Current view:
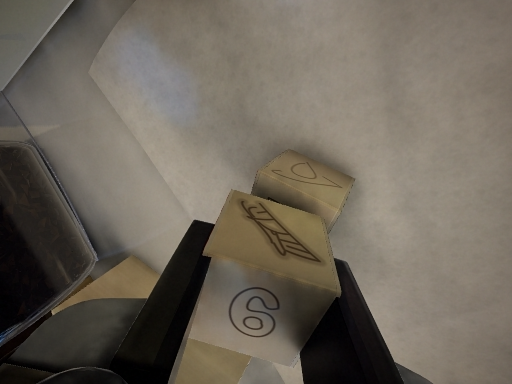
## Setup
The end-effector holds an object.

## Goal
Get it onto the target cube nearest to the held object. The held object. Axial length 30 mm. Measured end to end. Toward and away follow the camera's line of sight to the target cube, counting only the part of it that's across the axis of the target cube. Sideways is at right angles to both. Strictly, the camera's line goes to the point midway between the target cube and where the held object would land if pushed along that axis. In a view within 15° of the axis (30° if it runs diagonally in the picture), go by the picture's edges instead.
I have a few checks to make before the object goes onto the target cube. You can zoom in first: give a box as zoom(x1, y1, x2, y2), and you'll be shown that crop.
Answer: zoom(150, 80, 450, 380)
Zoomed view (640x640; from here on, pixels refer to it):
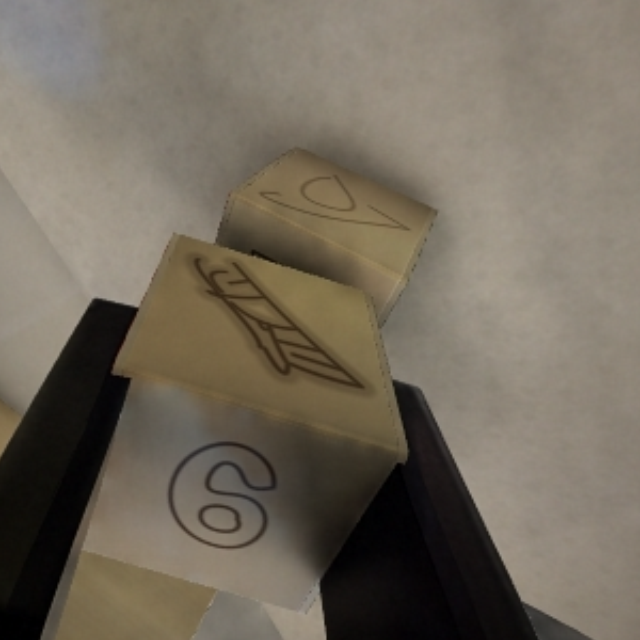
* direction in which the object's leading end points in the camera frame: [0.11, -0.45, 0.89]
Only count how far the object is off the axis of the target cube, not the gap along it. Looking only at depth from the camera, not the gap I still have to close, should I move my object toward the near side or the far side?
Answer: Toward the near side.
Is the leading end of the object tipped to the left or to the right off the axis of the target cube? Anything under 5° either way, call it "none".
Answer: left
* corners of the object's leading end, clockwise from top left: (174, 229), (370, 290), (300, 429), (133, 379)
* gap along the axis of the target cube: 8 mm
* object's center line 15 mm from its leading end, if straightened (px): (193, 398)
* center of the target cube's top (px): (283, 307)
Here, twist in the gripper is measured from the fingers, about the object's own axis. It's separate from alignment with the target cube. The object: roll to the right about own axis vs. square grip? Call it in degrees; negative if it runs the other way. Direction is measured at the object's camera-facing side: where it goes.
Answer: -1
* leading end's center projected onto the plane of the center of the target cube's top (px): (263, 313)
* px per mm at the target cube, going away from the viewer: 4.8
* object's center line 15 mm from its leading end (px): (233, 408)
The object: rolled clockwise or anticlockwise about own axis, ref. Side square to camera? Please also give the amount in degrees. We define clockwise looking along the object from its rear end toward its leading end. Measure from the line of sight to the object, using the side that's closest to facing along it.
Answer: 11° clockwise
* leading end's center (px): (242, 338)
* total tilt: 21°
